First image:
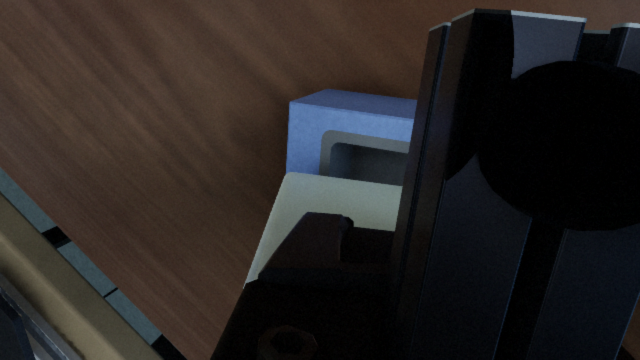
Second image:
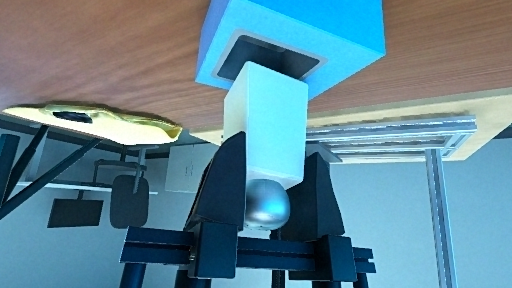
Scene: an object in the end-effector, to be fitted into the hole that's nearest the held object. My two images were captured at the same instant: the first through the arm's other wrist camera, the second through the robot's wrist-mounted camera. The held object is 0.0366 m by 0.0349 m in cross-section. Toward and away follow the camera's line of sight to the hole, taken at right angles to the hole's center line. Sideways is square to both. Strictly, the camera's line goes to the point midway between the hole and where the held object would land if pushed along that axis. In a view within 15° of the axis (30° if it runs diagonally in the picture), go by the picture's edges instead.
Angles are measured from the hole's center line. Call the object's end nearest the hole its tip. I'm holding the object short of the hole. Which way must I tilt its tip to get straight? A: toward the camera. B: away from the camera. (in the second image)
A

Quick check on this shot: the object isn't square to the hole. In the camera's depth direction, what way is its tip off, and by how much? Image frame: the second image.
Away from the camera, 15°

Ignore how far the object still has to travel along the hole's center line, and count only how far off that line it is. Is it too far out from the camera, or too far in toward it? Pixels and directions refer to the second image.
Too far out from the camera, 14.4 mm.

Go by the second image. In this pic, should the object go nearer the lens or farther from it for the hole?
Nearer

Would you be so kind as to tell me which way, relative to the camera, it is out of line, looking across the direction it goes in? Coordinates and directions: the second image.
Away from the camera
